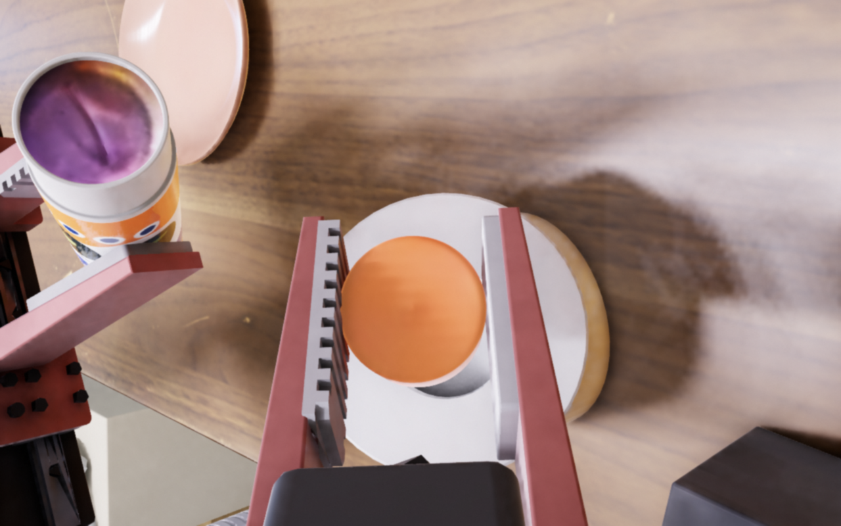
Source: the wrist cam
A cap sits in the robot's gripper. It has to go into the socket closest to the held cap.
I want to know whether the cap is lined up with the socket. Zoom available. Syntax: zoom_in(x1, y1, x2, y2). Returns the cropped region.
zoom_in(230, 180, 530, 480)
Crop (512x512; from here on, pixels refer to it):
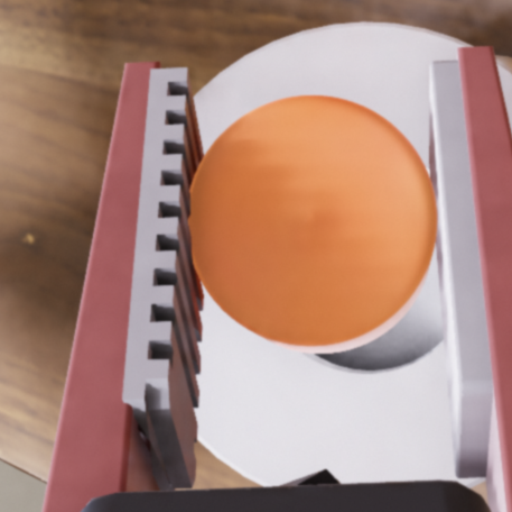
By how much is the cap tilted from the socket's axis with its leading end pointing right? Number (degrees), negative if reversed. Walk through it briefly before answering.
Leading end at [320, 240]
20 mm back along its center line: [312, 222]
If it were straight, that would be at [307, 229]
The difference has a component of 5.1 px right
At about 9.23 px/mm, that's 5.1 / 9.23 = 0.6 mm
Its back end leans asin(0.6 / 20) = 2° that way, so its leading end points left
Final answer: -2
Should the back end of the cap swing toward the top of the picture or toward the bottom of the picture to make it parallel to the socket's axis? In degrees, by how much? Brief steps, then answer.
Leading end at [320, 240]
20 mm back along its center line: [312, 222]
If it were straight, that would be at [307, 229]
The difference has a component of 7.0 px toward the top of the picture
At about 9.27 px/mm, that's 7.0 / 9.27 = 0.8 mm
Its back end leans asin(0.8 / 20) = 2° that way, so its leading end points toward the bottom of the picture
Final answer: down, 2°
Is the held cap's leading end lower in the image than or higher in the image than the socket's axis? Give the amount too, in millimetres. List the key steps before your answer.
Leading end at [320, 240], socket at [365, 260]
Gap along the axis ≈ 27.3 mm
Pushed straight in, it lands at [333, 252]
Its miss has a component of 8.4 px toward the top of the picture
Scale that way ≈ 7.09 px/mm
Offset = 8.4 / 7.09 = 1.2 mm
Final answer: higher, 1.2 mm
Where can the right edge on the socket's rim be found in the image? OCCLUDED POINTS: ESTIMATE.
[477, 260]
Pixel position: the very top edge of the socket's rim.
[365, 149]
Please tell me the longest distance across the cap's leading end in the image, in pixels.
224 px
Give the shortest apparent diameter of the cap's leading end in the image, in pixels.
221 px
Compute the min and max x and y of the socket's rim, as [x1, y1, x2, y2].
[254, 149, 477, 373]
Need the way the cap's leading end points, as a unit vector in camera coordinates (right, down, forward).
[0.04, 0.17, 0.98]
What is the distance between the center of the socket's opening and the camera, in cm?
19.7 cm
